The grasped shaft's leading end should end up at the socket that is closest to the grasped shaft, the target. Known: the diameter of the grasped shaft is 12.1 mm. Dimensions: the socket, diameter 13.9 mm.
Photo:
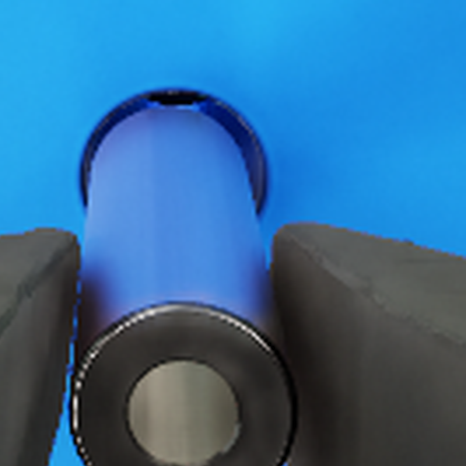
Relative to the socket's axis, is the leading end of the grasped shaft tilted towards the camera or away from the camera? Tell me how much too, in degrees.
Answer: 5° away

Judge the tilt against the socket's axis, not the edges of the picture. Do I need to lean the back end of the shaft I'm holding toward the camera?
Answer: No.

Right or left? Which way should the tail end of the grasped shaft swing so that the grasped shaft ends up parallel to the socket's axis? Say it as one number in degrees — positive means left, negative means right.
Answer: +1

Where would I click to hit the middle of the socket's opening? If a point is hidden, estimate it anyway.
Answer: (173, 179)

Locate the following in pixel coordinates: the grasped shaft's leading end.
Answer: (168, 181)

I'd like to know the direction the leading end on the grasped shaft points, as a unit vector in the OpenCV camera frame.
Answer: [0.08, -0.19, 0.98]

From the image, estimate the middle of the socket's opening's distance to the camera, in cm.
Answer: 16.4 cm

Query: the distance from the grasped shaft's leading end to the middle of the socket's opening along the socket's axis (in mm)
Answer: 1.8

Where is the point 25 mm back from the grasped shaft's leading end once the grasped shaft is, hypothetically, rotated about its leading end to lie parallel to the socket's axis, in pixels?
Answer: (164, 297)

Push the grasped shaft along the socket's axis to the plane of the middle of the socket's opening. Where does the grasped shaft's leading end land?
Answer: (168, 174)

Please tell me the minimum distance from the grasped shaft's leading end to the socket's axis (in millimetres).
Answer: 0.6
